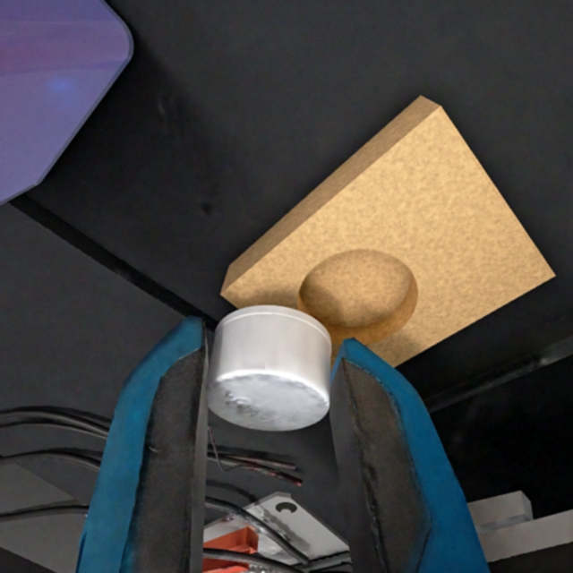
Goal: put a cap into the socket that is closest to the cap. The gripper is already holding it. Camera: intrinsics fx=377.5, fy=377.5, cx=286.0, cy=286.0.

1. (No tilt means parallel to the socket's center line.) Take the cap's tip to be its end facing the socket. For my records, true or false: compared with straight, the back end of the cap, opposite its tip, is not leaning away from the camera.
False
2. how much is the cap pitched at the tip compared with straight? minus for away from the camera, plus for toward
+12°
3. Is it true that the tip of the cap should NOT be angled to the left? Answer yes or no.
no
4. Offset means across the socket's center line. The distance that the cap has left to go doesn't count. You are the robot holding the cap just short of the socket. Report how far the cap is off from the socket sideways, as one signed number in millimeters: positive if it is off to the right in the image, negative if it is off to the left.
-30.6 mm
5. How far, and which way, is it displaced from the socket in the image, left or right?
30.6 mm left
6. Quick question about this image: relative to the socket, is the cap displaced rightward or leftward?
It's displaced leftward.
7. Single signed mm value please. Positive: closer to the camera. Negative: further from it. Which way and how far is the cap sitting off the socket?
-6.1
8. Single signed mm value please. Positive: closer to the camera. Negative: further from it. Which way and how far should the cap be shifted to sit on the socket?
6.1
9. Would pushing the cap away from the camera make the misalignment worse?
Yes
